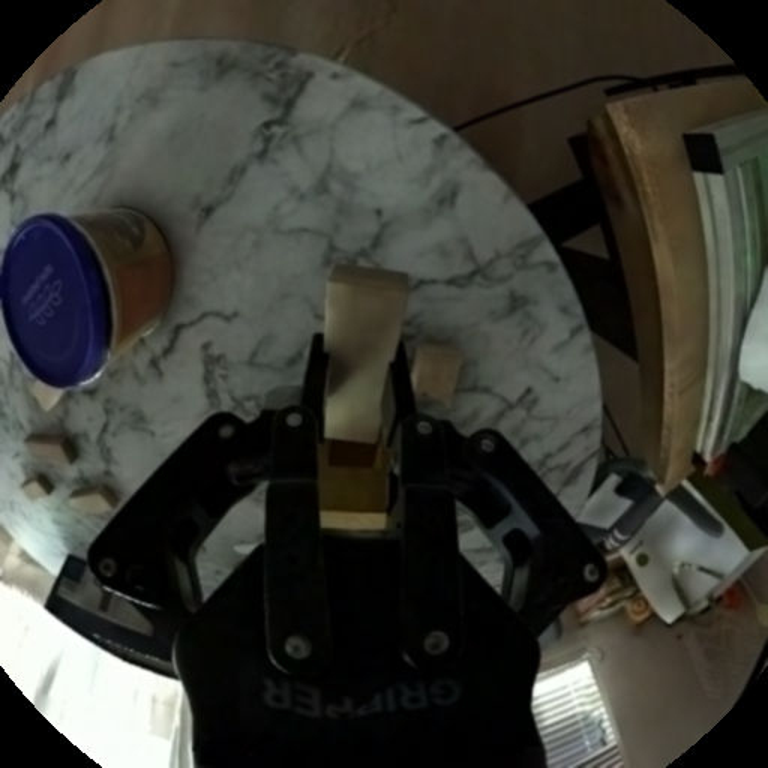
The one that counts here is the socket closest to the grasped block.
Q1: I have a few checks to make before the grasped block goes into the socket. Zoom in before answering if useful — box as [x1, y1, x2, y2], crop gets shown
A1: [220, 170, 550, 500]
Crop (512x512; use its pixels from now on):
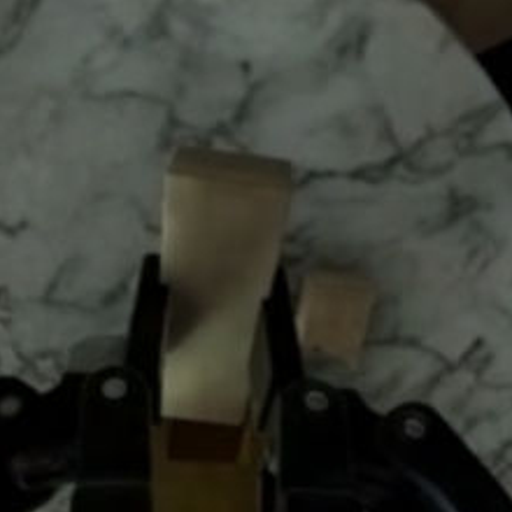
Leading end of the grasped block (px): (201, 402)
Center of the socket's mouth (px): (208, 440)
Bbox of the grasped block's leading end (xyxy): [155, 378, 243, 427]
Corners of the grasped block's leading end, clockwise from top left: (163, 378), (243, 388), (241, 427), (155, 416)
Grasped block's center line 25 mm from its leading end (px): (208, 342)
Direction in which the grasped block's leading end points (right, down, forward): [-0.15, 0.72, 0.68]
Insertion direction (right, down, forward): [-0.16, 0.69, 0.71]
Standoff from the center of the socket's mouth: 15 mm
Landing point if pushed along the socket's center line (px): (197, 429)
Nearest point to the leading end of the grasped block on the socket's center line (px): (213, 414)
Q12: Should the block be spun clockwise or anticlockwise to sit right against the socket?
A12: anticlockwise
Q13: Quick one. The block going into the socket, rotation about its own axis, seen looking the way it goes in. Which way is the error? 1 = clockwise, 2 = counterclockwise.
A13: 1
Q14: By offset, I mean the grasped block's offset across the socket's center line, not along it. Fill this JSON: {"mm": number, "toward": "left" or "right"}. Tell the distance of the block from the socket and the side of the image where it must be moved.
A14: {"mm": 4, "toward": "right"}
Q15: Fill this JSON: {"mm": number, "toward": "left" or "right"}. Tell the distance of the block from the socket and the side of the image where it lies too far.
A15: {"mm": 4, "toward": "left"}
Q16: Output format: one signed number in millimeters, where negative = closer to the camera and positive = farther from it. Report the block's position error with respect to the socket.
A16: 4
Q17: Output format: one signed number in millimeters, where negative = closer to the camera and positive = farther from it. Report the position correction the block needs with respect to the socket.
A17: -4
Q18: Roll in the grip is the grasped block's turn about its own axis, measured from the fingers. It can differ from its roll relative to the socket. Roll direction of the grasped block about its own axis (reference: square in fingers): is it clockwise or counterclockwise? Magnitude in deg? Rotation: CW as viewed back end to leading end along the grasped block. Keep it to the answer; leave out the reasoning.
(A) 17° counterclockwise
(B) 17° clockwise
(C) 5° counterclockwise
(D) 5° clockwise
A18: D
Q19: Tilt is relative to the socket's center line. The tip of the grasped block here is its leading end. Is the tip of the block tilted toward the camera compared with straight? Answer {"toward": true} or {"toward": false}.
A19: {"toward": true}
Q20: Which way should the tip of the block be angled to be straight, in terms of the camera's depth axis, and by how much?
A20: Away from the camera, 2°
